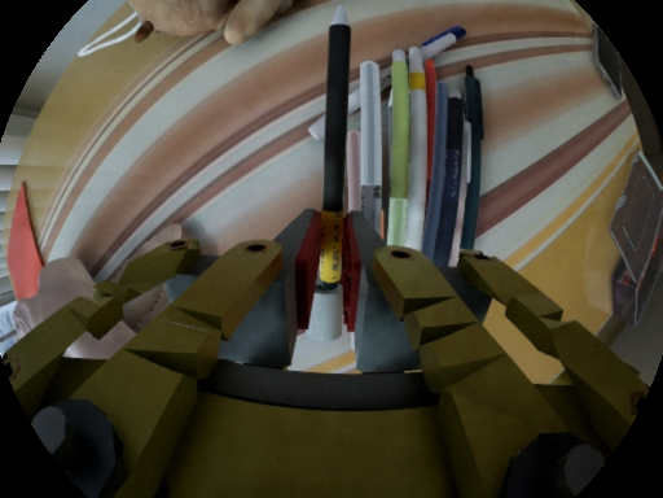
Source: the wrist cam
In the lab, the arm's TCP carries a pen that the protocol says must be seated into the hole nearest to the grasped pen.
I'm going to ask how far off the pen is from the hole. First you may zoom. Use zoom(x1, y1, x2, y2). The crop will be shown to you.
zoom(260, 210, 390, 340)
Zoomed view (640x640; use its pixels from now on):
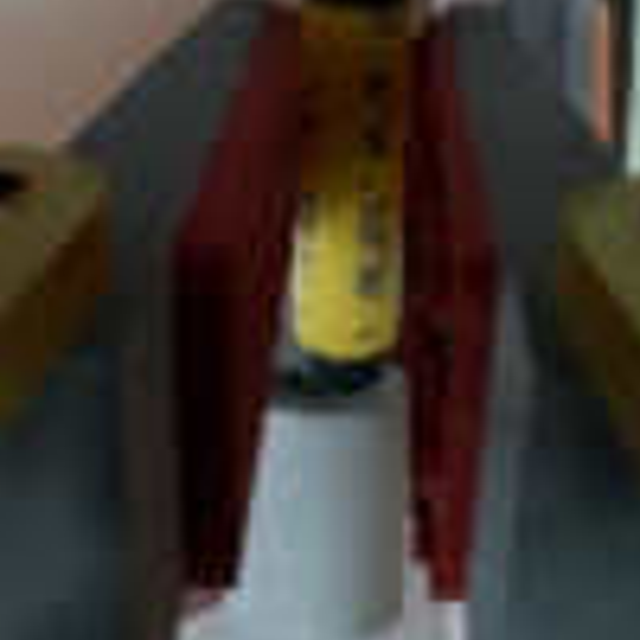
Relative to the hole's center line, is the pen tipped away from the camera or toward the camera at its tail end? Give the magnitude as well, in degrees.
Toward, 16°
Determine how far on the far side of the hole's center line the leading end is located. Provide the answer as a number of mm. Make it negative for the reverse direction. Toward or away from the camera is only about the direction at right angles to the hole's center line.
-1.8
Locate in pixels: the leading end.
(343, 376)
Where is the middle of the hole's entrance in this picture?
(321, 382)
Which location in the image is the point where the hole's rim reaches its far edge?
(322, 366)
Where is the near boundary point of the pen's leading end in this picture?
(343, 401)
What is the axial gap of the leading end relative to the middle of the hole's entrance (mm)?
1.3 mm
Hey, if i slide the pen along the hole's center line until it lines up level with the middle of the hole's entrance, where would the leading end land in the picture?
(343, 388)
